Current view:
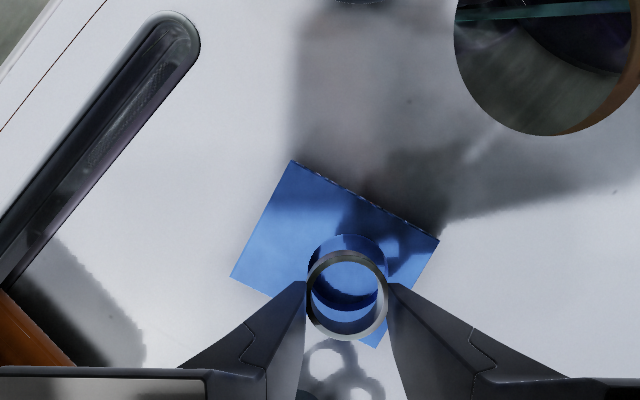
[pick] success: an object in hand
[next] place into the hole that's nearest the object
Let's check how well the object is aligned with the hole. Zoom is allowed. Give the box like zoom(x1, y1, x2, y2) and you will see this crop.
zoom(250, 200, 420, 370)
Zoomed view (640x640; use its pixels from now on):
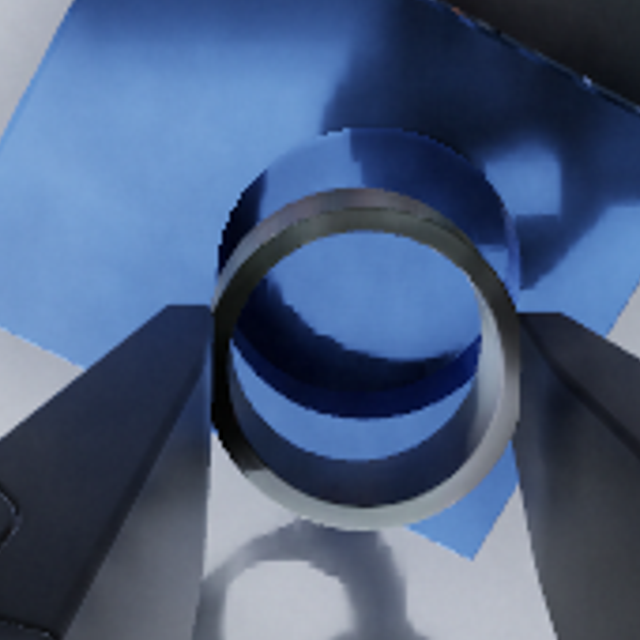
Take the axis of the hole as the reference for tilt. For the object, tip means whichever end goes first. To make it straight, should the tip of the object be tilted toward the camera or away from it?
The tip should be tilted 8° toward the camera.
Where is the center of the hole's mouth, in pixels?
[369, 275]
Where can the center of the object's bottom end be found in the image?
[356, 334]
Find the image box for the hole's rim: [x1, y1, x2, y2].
[216, 126, 520, 420]
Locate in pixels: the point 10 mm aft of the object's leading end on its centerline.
[365, 368]
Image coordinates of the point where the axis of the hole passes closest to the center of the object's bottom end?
[385, 328]
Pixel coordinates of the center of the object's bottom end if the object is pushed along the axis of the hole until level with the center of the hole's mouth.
[342, 281]
